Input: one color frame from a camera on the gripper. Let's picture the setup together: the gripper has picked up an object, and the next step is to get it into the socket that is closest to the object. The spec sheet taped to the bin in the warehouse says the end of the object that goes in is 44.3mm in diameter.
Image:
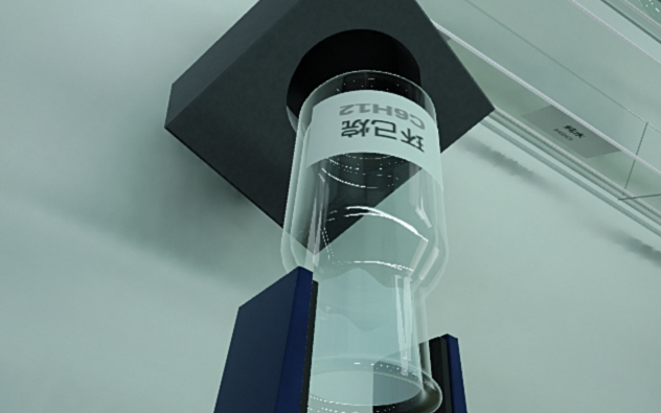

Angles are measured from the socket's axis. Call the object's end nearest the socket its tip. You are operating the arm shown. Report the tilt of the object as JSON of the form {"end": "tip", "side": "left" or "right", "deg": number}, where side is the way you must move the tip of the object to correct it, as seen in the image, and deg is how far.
{"end": "tip", "side": "left", "deg": 13.7}
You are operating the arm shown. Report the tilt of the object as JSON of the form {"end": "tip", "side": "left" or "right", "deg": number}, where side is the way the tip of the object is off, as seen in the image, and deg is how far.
{"end": "tip", "side": "right", "deg": 13.7}
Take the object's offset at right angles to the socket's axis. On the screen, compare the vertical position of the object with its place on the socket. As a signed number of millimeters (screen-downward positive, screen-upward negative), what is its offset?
+3.1 mm
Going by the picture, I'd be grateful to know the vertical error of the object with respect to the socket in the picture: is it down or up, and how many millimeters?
Down, 3.1 mm
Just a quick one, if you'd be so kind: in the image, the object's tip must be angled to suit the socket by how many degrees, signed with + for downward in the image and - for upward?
+20.5°
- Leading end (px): (367, 121)
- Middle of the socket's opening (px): (355, 99)
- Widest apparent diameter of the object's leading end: 135 px
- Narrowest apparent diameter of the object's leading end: 98 px
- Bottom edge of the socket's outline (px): (353, 161)
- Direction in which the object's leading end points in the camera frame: [0.08, -0.76, 0.65]
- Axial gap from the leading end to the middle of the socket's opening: 12.1 mm
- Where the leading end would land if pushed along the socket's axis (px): (358, 107)
